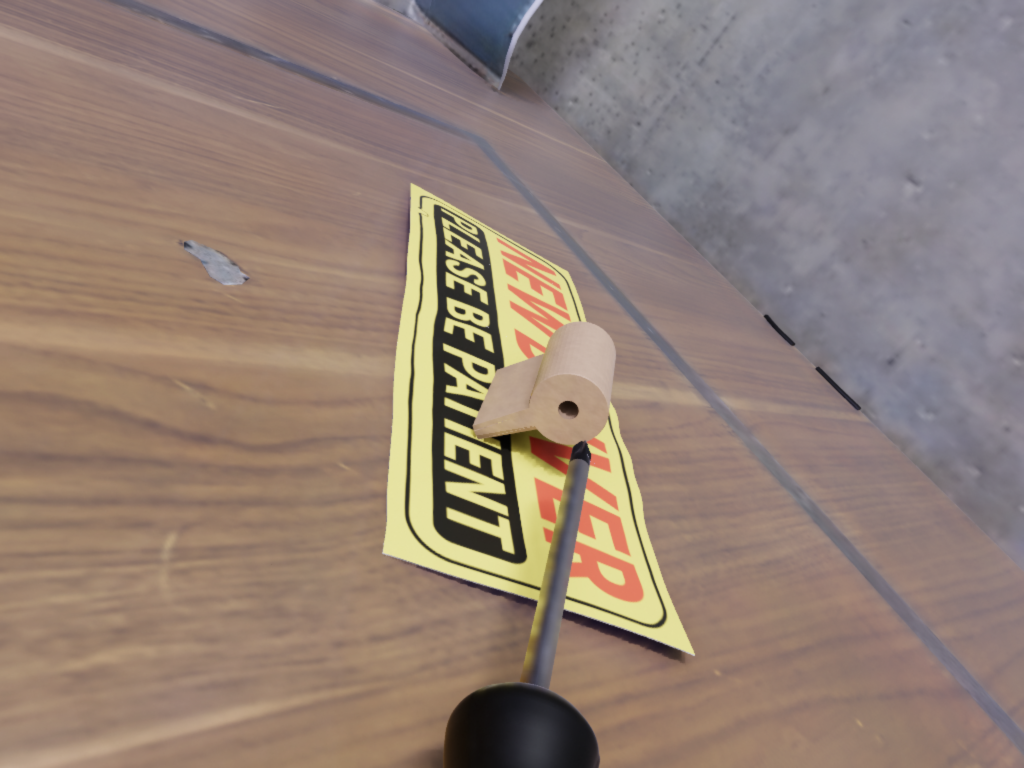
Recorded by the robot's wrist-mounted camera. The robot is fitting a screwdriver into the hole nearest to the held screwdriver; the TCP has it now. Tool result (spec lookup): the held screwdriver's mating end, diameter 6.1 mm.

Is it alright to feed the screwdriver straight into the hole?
No. Tilt the screwdriver's tail end 2.2 degrees nearer to the camera, pivoting on its leading end. Shift the screwdriver 6.7 mm to the left and 1.3 mm further from the camera. Then slide it straight in.
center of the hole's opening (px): [568, 410]
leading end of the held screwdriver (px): [583, 442]
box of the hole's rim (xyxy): [558, 400, 578, 419]
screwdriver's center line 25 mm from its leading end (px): [574, 489]
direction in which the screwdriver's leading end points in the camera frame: [0.18, -0.45, 0.87]
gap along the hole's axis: 21.0 mm
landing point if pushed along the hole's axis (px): [589, 410]
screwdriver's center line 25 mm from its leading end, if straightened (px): [576, 486]
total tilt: 2.4 degrees
